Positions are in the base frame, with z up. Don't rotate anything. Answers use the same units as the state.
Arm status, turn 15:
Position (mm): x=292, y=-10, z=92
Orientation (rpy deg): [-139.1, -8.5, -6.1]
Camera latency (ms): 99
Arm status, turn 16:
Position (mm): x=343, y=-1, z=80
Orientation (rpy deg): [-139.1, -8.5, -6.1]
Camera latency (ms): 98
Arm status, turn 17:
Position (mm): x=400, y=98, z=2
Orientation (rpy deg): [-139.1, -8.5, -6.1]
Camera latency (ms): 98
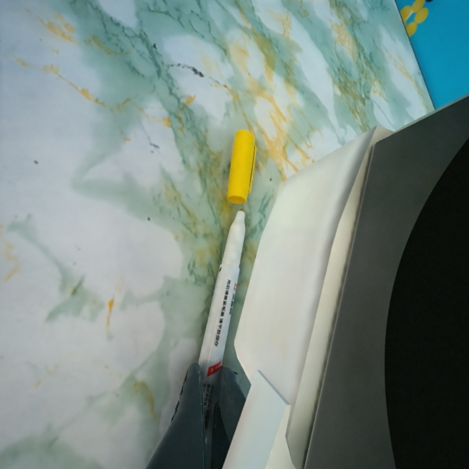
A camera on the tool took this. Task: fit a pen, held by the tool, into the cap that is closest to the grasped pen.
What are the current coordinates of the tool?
x=400, y=98, z=2

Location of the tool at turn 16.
x=343, y=-1, z=80
